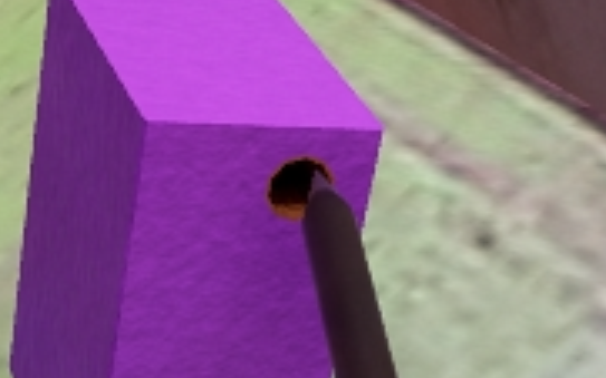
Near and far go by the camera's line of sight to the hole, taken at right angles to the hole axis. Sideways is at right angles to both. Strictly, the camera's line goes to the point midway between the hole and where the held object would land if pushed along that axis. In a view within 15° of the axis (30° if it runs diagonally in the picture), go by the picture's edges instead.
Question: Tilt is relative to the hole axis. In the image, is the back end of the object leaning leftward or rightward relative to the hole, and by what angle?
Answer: Leftward, 13°
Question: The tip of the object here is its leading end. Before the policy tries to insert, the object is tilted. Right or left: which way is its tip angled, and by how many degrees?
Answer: Right, 13 degrees
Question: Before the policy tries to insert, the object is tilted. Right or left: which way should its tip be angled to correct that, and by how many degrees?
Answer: Left, 13 degrees
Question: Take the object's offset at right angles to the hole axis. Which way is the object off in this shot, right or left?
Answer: It's off to the right.
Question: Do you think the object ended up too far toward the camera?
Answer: Yes
